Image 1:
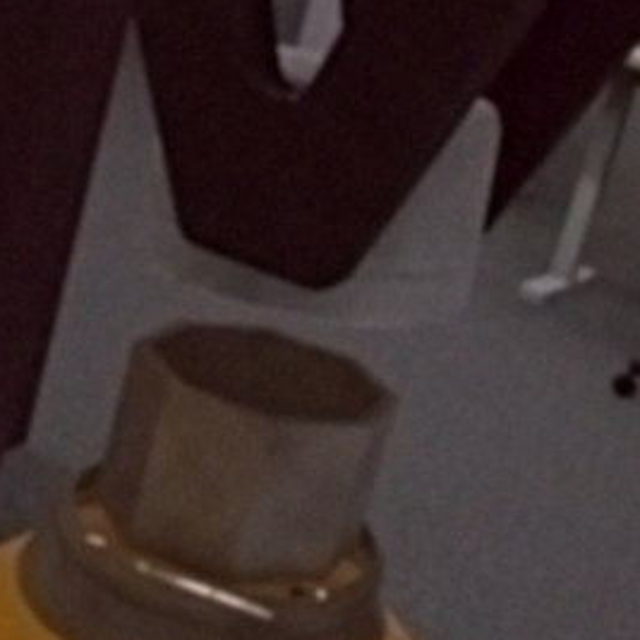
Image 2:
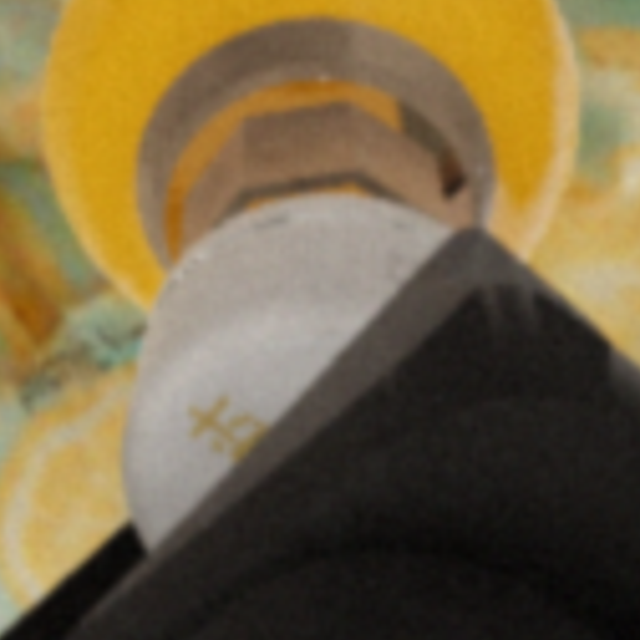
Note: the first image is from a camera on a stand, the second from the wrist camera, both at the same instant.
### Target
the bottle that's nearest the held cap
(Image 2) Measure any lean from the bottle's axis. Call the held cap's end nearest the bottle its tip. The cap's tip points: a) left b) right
b
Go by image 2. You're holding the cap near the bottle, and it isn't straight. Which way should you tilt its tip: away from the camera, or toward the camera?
toward
